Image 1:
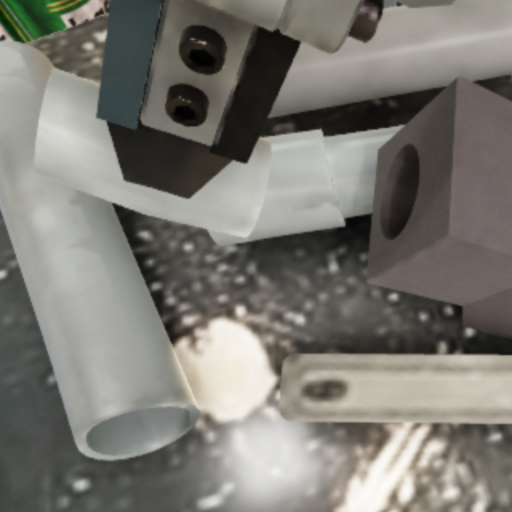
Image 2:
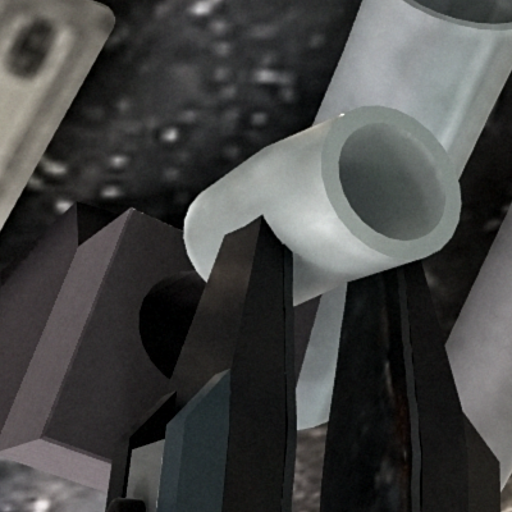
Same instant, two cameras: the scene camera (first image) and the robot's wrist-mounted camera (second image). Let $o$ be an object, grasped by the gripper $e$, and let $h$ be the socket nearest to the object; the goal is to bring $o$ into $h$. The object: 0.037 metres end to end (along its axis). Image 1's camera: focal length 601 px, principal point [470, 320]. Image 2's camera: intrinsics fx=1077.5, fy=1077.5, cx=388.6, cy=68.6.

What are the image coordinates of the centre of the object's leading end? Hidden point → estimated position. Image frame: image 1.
[256, 188]

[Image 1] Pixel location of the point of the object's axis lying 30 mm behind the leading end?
[90, 135]

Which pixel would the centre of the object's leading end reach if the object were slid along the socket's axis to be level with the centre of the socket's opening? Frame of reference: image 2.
[172, 288]

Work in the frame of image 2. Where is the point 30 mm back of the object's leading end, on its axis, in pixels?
[364, 194]

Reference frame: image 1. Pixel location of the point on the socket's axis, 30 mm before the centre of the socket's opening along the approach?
[272, 148]

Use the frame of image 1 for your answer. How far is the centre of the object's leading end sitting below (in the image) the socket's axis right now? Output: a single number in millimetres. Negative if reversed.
9

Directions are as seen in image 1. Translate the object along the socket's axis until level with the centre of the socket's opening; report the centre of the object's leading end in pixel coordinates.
[387, 228]

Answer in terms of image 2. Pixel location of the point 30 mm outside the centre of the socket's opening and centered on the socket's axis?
[291, 297]

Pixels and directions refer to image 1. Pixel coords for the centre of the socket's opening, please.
[399, 191]

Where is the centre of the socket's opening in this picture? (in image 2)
[207, 332]

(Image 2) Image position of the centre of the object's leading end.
[255, 245]

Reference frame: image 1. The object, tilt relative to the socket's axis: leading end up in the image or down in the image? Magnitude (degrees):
down, 1°

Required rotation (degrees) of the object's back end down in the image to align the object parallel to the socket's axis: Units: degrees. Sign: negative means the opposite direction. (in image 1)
1
